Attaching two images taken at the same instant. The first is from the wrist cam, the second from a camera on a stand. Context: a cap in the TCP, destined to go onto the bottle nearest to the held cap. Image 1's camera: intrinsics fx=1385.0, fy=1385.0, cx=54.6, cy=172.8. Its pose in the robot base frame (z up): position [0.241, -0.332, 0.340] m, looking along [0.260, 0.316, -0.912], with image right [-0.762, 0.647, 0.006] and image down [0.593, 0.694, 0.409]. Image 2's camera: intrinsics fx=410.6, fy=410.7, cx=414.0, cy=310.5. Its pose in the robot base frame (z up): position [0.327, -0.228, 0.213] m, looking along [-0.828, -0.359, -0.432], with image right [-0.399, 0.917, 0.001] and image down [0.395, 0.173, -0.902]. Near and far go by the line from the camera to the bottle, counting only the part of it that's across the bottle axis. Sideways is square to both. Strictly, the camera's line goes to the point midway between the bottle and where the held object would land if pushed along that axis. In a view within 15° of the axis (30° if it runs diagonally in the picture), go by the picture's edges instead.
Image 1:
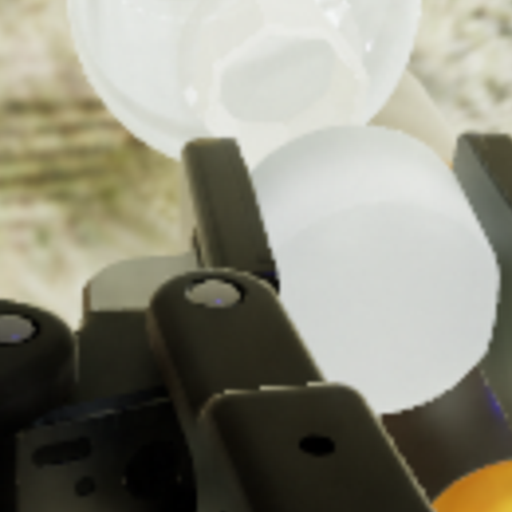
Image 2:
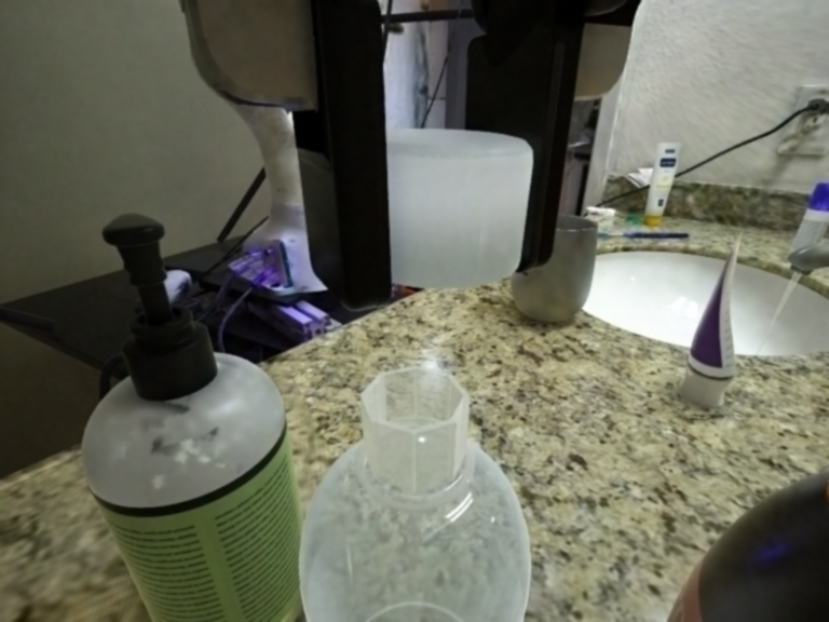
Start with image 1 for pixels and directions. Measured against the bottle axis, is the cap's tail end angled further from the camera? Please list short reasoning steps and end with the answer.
If it were straight, the cap would be seen about 29° from end-on
It's seen about 32° from end-on
Its tail end leans 32 - 29 = 3° further from the camera, so its leading end points nearer to the camera
Answer: yes
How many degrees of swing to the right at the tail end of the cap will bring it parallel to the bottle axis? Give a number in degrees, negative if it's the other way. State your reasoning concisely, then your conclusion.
Leading end at [343, 231]
10 mm back along its center line: [359, 275]
If it were straight, that would be at [360, 270]
The difference has a component of 2.6 px to the left
At about 8.89 px/mm, that's 2.6 / 8.89 = 0.3 mm
Its tail end leans asin(0.3 / 10) = 2° that way, so its leading end points to the right
Answer: 2
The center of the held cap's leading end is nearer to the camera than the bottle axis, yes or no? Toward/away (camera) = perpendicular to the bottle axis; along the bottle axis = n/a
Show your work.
Image 1: leading end at [343, 231], bottle at [287, 102]
Image 2: leading end at [435, 254], bottle at [415, 395]
Let g be the gap along the axis, d the offset away from image 1's camera, and s the offset to the right in image 1
s ≈ -0.1 mm
In image 1 it looks 17.0 mm out along the axis: 0.4 g + 0.92 d = 17.0
In image 2 it looks 24.3 mm out along the axis: 0.8 g - 0.37 d + 0.48 s = 24.3
Solving: g = 32.5 mm, d = 4.4 mm
Answer: no
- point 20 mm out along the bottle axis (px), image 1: [312, 158]
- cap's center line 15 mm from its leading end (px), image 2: [439, 164]
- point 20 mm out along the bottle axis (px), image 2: [415, 312]
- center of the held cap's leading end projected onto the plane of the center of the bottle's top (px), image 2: [431, 403]
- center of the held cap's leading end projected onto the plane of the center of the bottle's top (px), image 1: [298, 128]
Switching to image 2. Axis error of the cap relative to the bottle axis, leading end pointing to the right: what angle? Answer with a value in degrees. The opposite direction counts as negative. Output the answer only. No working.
-1
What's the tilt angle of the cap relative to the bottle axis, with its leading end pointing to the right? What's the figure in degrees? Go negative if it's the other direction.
-1
